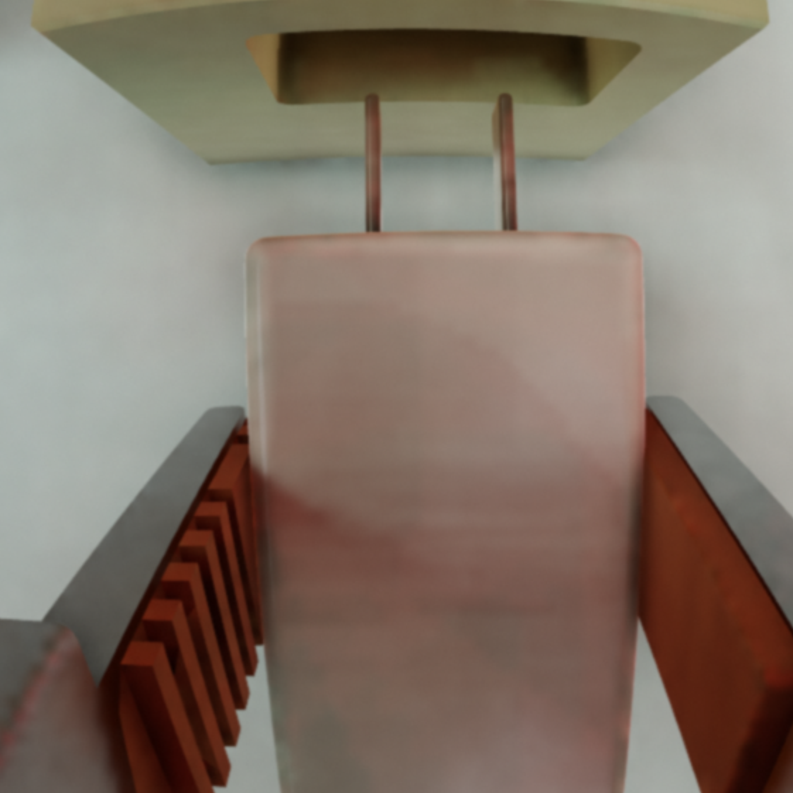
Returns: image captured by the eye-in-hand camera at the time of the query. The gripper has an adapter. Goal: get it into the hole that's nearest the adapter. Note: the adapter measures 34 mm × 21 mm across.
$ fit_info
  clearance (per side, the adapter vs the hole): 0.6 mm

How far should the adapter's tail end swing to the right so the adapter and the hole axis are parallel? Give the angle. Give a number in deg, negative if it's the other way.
-1
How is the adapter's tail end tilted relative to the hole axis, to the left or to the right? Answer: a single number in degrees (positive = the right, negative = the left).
1
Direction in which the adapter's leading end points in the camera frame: [-0.02, -0.99, -0.13]
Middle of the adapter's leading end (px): (437, 102)
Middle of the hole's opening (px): (440, 70)
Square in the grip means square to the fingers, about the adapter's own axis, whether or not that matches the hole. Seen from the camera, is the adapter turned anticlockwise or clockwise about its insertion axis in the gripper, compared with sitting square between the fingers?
Clockwise
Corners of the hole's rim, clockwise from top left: (240, 36), (648, 43), (584, 107), (279, 105)
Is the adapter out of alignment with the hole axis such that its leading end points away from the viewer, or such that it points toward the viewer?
Away
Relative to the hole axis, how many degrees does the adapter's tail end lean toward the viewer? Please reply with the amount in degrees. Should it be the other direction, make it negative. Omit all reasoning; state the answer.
4
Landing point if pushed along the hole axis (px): (437, 70)
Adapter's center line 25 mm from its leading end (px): (442, 351)
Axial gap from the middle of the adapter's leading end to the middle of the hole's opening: 3.5 mm
